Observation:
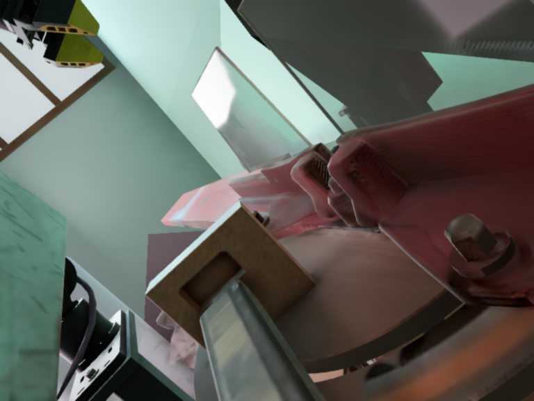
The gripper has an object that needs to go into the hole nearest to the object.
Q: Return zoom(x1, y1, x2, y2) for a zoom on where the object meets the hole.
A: zoom(170, 161, 410, 401)
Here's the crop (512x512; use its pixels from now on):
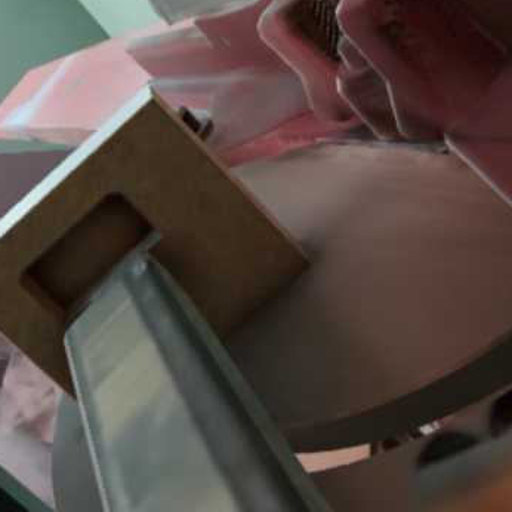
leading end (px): (120,308)
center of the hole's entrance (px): (88,257)
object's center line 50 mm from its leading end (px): (165,377)
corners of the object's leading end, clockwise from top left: (141,246), (178,279), (98,372), (58,339)
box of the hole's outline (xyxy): [12, 186, 163, 327]
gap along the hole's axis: 4 mm
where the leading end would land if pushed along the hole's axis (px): (119,302)
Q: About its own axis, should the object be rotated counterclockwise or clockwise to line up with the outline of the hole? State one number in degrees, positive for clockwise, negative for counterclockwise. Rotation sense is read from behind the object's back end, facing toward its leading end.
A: 2
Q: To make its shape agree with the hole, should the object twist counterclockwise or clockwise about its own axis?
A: clockwise
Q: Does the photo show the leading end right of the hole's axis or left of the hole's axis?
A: right
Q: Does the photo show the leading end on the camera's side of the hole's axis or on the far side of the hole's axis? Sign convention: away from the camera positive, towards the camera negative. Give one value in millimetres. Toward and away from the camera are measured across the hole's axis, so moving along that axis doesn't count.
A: 15
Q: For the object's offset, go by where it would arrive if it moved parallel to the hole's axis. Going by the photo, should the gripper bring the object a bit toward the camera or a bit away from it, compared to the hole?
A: A bit toward the camera, 15 mm.
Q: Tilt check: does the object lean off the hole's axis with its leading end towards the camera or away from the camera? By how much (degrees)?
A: away, 6°
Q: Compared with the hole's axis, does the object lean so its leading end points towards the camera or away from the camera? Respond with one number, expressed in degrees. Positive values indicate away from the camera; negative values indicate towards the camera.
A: 6
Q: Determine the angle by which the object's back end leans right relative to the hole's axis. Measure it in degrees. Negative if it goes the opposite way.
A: 12
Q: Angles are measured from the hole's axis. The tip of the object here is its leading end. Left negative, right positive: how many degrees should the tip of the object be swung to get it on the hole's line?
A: 12°
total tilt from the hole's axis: 13°
